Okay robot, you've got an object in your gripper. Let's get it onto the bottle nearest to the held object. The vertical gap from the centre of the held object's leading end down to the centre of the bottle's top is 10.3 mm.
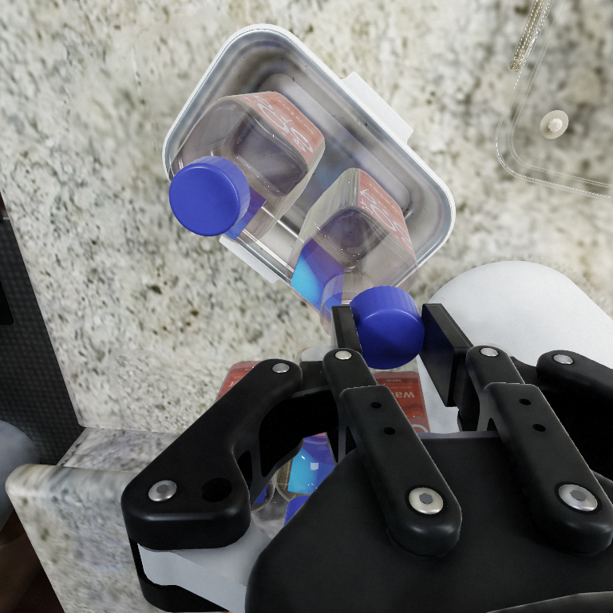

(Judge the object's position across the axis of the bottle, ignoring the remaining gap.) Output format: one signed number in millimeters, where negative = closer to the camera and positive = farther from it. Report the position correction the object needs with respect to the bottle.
5.4
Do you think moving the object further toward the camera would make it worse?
Yes
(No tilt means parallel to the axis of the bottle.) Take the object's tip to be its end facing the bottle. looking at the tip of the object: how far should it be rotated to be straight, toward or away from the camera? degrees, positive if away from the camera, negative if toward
+6°
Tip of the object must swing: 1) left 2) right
2
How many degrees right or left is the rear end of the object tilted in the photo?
7° right.
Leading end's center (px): x=380, y=317
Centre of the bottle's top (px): x=347, y=317
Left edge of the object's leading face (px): x=343, y=320
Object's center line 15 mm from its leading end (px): x=387, y=339
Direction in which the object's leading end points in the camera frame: [-0.01, -0.54, 0.84]
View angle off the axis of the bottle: 29°
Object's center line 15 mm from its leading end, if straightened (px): x=382, y=336
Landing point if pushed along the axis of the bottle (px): x=380, y=306
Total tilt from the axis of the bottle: 9°
